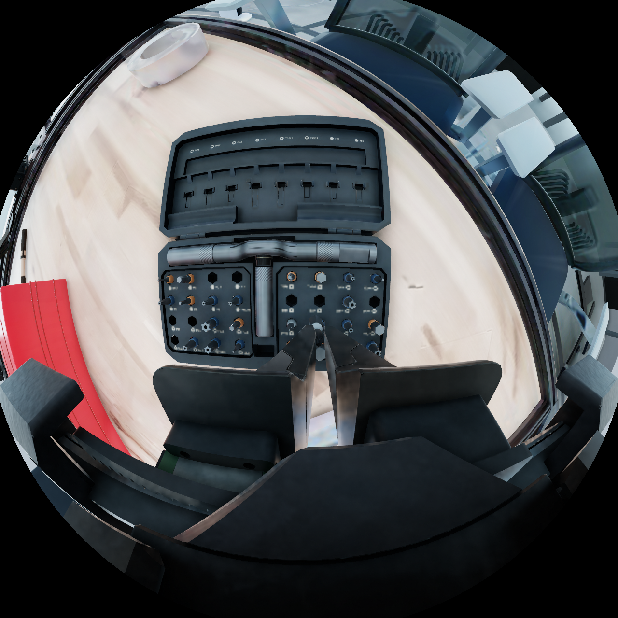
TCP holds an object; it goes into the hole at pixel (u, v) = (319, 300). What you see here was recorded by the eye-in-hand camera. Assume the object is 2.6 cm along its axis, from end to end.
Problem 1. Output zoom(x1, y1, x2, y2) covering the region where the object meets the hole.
zoom(260, 260, 360, 360)
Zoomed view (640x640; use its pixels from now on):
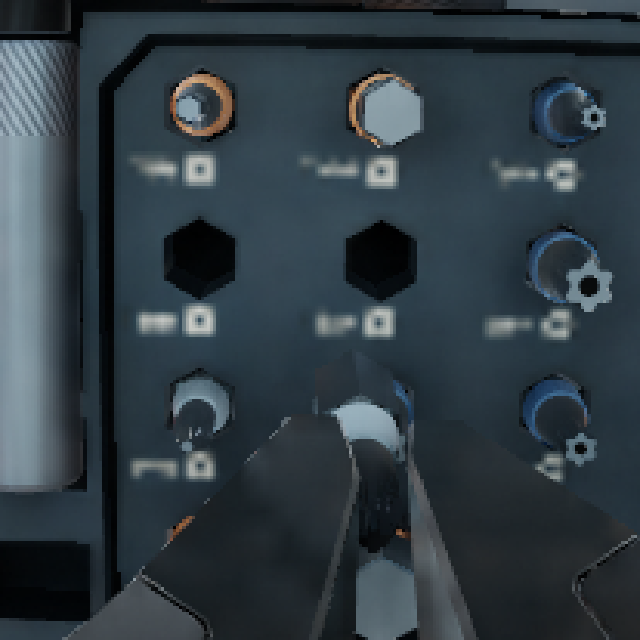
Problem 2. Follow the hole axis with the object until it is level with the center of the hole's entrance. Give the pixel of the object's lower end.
(345, 339)
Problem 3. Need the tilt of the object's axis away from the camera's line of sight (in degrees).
25°
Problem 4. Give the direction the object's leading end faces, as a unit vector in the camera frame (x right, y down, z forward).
[-0.03, -0.36, 0.93]
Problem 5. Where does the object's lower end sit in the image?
(351, 387)
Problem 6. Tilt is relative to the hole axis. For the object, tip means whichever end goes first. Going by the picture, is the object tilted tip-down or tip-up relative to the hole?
tip-up
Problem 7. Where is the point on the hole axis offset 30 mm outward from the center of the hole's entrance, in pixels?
(399, 310)
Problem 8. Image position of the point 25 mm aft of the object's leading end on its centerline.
(373, 537)
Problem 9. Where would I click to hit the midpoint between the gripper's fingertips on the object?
(363, 499)
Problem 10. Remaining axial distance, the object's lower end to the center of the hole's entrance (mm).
Hard to tell when looking along the axis: about 10 to 25 mm. A side view would settle it.
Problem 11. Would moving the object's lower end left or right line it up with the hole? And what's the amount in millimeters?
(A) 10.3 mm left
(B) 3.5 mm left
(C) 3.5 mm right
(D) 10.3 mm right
C
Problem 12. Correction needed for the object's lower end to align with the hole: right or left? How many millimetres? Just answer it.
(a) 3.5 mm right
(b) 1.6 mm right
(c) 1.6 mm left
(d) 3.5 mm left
a
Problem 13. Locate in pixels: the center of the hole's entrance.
(381, 260)
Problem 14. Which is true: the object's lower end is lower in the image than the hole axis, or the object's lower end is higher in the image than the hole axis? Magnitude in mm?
lower, 7.9 mm
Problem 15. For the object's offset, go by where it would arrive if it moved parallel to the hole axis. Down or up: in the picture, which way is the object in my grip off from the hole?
down
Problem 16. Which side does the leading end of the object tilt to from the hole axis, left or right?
left
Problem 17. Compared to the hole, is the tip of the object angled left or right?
Left.
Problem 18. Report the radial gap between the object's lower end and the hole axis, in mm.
8.6 mm
